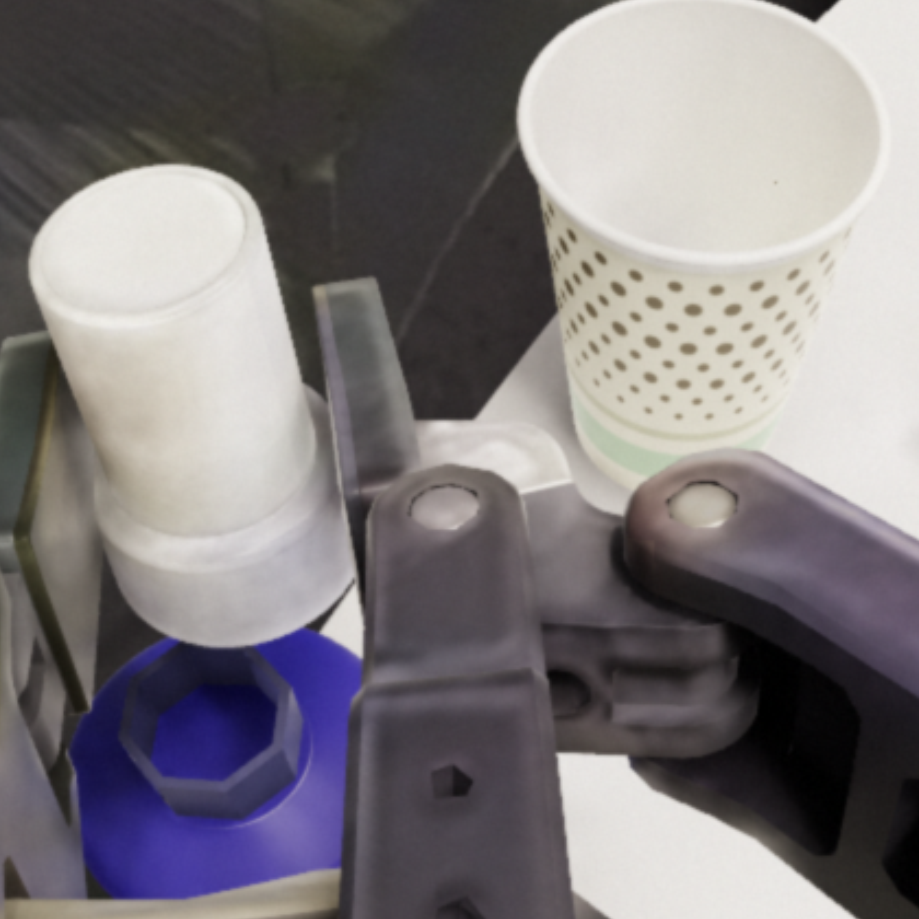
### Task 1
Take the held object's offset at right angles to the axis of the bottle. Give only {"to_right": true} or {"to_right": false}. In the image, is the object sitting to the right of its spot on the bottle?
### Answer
{"to_right": true}
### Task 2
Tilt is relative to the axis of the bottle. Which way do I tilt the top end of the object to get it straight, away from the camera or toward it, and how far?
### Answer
Toward the camera, 4 degrees
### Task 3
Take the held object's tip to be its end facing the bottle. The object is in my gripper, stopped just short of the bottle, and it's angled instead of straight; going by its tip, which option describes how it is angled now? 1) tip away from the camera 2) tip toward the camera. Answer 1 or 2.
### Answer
2
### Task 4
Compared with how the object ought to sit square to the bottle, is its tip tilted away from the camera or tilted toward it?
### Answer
Toward it
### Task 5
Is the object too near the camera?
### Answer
No
